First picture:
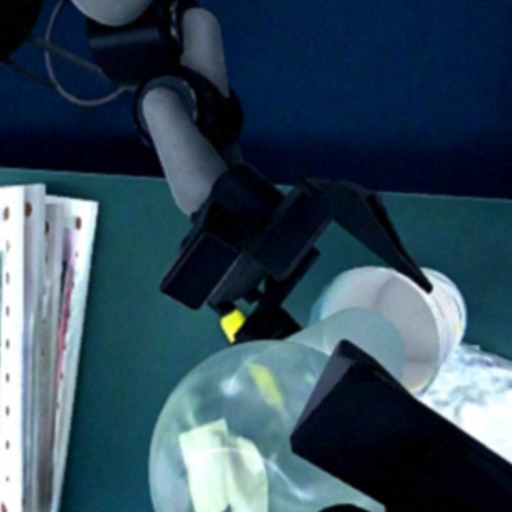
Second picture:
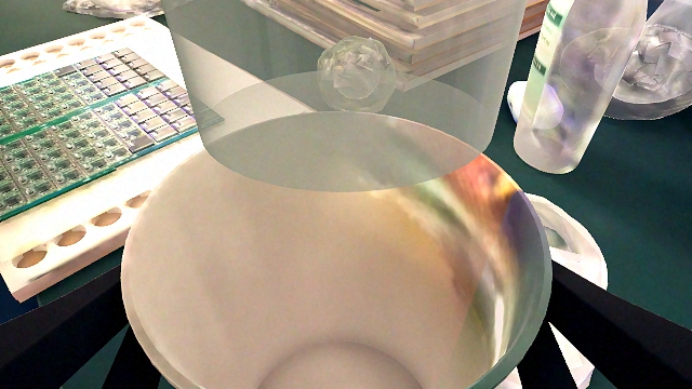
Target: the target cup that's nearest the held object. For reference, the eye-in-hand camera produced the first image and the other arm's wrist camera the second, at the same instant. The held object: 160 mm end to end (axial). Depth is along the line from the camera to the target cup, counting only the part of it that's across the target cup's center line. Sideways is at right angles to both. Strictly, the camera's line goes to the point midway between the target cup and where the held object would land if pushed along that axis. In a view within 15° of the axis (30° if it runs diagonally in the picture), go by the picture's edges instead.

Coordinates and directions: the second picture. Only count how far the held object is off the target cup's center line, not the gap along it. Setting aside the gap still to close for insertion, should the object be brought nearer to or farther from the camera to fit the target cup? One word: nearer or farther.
nearer

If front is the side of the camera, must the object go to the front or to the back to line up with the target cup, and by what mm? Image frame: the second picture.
To the front, 3 mm.

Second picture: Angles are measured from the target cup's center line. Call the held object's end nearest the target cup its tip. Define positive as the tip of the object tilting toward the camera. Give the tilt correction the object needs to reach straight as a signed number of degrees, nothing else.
-9.0

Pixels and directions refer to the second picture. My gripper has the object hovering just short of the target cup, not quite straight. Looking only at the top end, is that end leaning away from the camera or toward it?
Away from the camera.

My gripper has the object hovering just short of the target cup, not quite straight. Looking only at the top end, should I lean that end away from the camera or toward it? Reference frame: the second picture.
Toward the camera.

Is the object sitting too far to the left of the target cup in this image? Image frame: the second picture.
No

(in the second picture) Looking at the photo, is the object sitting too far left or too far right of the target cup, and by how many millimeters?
Too far right, 2 mm

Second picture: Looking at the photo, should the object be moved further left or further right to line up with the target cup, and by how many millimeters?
Further left, 2 mm
